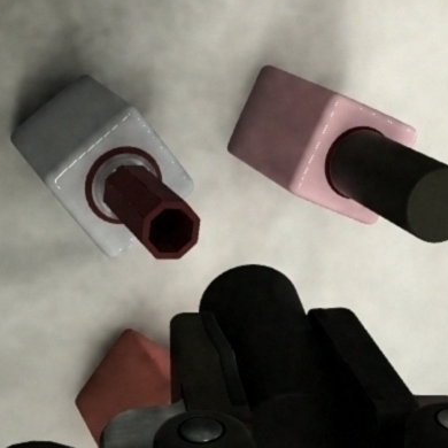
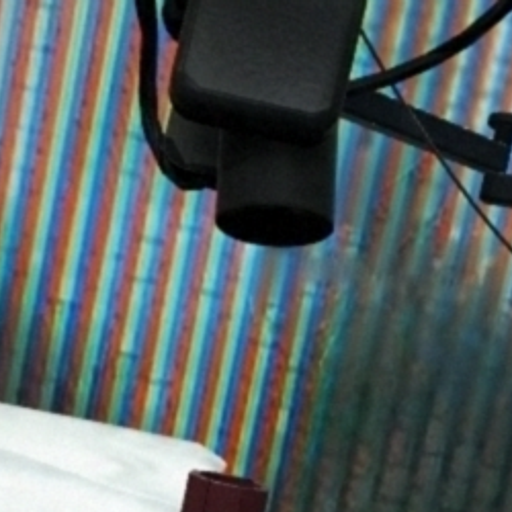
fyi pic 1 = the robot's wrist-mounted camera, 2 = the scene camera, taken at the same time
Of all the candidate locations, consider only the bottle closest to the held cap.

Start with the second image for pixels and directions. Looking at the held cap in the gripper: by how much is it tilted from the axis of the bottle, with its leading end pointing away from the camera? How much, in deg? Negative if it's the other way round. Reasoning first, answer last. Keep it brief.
If it were straight, the held cap would be seen about 97° from end-on
It's seen about 109° from end-on
Its rear end leans 109 - 97 = 12° further from the camera, so its leading end points nearer to the camera
Answer: -12

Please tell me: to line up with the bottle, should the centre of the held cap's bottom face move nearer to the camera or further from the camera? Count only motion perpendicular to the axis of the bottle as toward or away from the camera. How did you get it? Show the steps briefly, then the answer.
The second image: leading end at (274, 228), bottle at (230, 480)
The first image: leading end at (248, 307), bottle at (171, 230)
Let g be the gap along the axis, d the offset away from the second image's camera, and s the offset to the right in the second image
s ≈ -1.5 mm
In the second image it looks 36.1 mm out along the axis: 0.99 g + 0.13 d = 36.1
In the first image it looks 18.2 mm out along the axis: 0.45 g - 0.65 d - 0.61 s = 18.2
Solving: g = 36.6 mm, d = -1.2 mm
Answer: Further

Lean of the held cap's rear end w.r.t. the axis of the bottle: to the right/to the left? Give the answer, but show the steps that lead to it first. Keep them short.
Leading end at (274, 228)
10 mm back along its center line: (277, 159)
If it were straight, that would be at (290, 156)
The difference has a component of 11.4 px to the left
At about 7.13 px/mm, that's 11.4 / 7.13 = 1.6 mm
Its rear end leans asin(1.6 / 10) = 9° that way, so its leading end points to the right
Answer: Left
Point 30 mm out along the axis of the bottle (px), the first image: (228, 285)
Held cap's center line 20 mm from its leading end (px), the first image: (271, 379)
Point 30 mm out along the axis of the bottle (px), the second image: (274, 277)
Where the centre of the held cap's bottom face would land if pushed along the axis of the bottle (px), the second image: (220, 479)
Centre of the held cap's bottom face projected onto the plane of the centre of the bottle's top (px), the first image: (175, 237)
